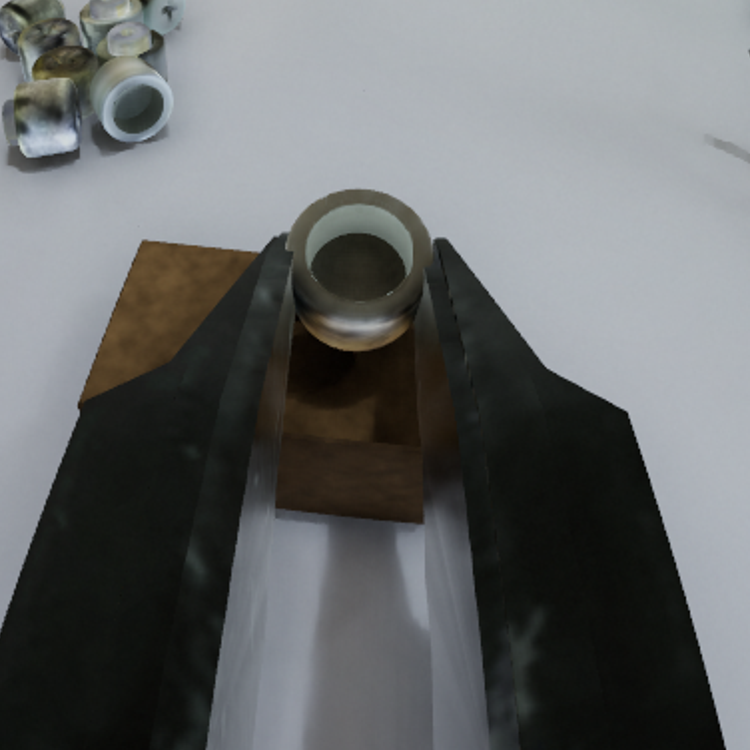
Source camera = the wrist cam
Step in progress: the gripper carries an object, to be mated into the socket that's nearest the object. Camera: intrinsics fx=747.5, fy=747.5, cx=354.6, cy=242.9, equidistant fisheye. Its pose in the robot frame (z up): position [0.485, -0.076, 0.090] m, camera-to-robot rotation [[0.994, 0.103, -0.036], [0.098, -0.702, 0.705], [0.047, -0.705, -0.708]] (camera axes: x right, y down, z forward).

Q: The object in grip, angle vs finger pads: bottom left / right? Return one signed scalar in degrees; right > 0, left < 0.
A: 0
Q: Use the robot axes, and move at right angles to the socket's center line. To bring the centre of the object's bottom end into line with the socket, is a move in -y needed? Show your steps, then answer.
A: Move right ≈ -7.2 mm, along [0.99, 0.11, 0.00]
Move away from the camera ≈ -1.5 mm, along [-0.11, 0.99, 0.00]
y: -7.2 × 0.11 + -1.5 × 0.99 = -2.3 mm
Answer: Yes
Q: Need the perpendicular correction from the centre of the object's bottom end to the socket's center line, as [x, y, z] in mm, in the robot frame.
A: [-7.0, -2.2, 0.0]
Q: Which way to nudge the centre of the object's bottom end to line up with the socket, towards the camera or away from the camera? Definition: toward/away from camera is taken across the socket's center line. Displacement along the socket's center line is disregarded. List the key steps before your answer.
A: Bottom at (356, 295), socket at (293, 337)
Gap along the axis ≈ 6.2 mm
Pushed straight in, it lands at (353, 329)
Its miss has a component of 9.8 px away from the camera
Scale that way ≈ 6.61 px/mm
Offset = 9.8 / 6.61 = 1.5 mm
Answer: Towards
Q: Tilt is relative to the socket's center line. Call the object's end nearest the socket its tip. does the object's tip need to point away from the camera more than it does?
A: no
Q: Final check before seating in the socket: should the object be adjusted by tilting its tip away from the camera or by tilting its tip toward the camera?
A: It should be adjusted by tilting its tip 19° toward the camera.
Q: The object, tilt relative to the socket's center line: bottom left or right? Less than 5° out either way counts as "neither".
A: neither
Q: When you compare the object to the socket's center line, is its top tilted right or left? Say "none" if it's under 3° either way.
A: none
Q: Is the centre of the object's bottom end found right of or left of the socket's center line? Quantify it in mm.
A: Right, 7.2 mm
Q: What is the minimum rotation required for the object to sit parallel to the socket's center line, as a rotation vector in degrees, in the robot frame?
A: [-19, -1, 0]
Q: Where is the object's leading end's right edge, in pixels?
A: (419, 296)
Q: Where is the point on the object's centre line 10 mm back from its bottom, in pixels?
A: (359, 258)
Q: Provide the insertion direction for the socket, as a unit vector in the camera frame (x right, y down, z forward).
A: [-0.05, 0.70, 0.71]
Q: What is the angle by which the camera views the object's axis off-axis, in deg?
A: 22°
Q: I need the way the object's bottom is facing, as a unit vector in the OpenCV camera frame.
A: [-0.03, 0.44, 0.90]
